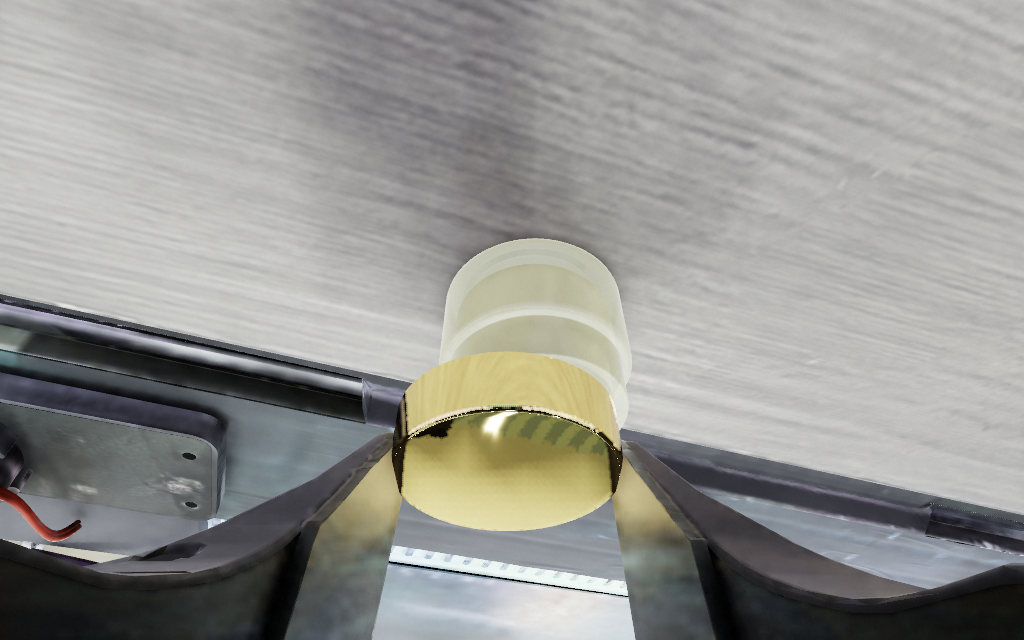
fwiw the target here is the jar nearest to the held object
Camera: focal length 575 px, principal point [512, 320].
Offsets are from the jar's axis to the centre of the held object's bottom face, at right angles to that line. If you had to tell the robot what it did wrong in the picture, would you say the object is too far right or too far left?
I'd say it's too far left.

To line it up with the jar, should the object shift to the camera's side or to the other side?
the other side
